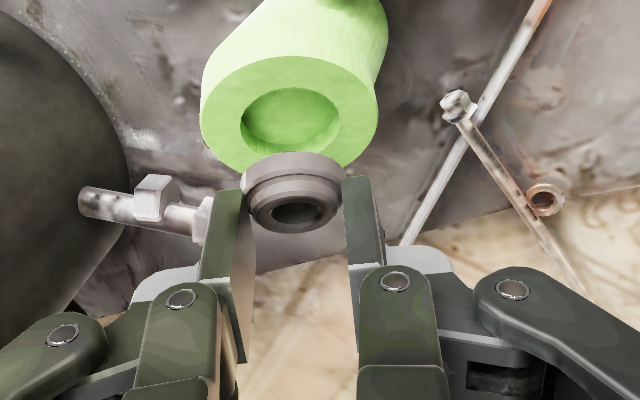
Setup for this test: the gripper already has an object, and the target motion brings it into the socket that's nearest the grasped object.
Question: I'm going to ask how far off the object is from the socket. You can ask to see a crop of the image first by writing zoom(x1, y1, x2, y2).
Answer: zoom(170, 30, 360, 220)
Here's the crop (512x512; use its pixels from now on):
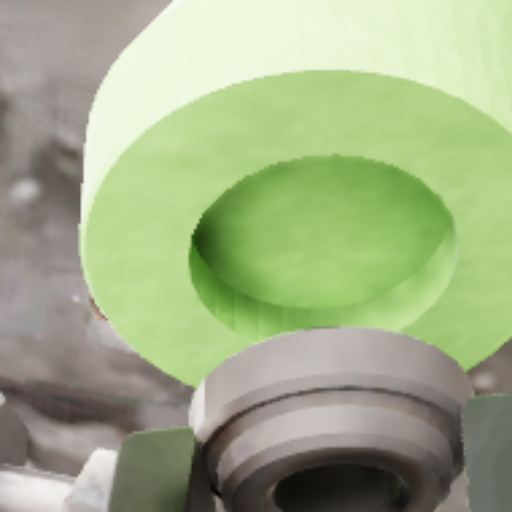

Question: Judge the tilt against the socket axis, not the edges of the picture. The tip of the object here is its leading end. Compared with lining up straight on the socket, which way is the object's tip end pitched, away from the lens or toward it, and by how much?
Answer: Toward the lens, 8°

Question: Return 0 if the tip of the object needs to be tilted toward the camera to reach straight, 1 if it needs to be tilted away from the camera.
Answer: 1

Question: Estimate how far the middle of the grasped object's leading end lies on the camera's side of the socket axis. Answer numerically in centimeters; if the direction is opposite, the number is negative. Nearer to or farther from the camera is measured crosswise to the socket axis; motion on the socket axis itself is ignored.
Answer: -0.05

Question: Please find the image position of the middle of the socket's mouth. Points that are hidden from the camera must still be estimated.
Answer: [323, 259]

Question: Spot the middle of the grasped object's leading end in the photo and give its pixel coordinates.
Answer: [331, 402]

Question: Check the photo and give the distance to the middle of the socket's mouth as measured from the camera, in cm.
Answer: 15.2 cm

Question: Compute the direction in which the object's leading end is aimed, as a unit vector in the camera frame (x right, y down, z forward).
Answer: [-0.07, -0.86, 0.50]

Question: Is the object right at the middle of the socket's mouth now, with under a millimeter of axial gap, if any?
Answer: no

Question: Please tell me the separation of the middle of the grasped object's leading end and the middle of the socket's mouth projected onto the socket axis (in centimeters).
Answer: 1.74

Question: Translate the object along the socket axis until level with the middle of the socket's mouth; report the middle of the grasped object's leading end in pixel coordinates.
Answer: [322, 263]
